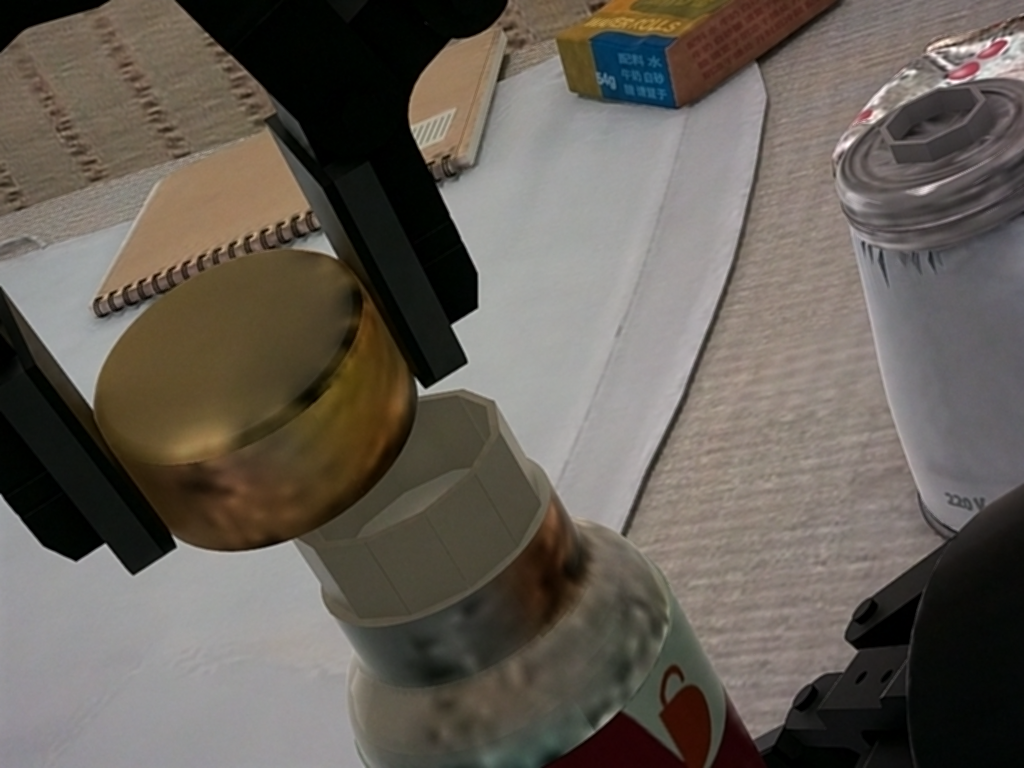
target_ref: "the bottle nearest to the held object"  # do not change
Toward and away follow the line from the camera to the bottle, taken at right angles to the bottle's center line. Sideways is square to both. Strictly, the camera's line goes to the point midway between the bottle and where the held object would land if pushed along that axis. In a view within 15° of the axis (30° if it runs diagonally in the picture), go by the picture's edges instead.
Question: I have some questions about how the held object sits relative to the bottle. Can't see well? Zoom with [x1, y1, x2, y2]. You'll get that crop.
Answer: [40, 198, 610, 768]
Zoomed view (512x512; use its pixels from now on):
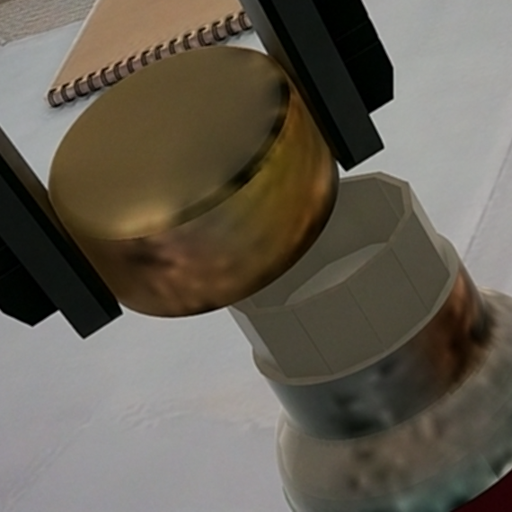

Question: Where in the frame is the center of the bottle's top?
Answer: [315, 240]

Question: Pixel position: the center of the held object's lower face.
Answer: [218, 216]

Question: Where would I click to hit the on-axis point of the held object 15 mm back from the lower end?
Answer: [176, 149]

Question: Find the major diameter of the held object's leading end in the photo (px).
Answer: 264 px

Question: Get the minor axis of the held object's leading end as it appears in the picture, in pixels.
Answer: 163 px

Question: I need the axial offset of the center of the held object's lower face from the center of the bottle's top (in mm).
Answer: 12.4 mm

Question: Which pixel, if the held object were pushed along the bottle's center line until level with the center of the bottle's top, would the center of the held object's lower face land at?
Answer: [257, 276]

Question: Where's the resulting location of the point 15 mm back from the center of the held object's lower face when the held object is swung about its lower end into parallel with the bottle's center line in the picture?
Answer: [169, 140]

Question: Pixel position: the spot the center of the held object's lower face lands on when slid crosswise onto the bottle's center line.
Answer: [278, 180]

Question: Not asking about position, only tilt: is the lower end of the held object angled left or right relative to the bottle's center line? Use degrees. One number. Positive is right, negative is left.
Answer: -1

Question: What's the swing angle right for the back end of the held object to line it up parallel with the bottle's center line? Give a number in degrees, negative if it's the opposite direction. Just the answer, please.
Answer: -1

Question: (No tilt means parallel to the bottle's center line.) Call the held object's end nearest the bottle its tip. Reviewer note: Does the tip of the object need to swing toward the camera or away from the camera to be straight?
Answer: The tip needs to swing 14° toward the camera.

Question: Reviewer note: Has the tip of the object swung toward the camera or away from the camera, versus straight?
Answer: The tip has swung 14° away from the camera.

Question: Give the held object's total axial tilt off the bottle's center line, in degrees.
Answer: 14°
